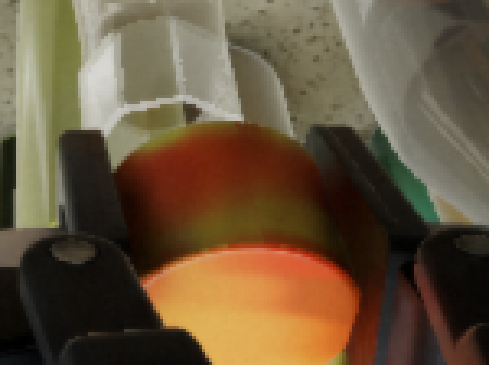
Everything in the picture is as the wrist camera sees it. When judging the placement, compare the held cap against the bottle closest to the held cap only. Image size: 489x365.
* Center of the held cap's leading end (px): [211, 196]
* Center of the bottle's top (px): [168, 158]
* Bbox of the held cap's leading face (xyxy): [102, 116, 321, 266]
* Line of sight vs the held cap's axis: 47°
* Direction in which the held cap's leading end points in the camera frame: [0.00, -0.66, 0.75]
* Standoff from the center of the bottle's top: 11.4 mm
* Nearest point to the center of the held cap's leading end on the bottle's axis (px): [175, 212]
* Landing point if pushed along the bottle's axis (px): [201, 141]

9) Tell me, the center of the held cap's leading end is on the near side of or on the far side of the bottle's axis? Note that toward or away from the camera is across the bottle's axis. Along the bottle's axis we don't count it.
Near side

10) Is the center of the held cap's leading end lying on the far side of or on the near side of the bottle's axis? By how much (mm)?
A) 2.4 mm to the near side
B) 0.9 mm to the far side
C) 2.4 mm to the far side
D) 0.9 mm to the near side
A
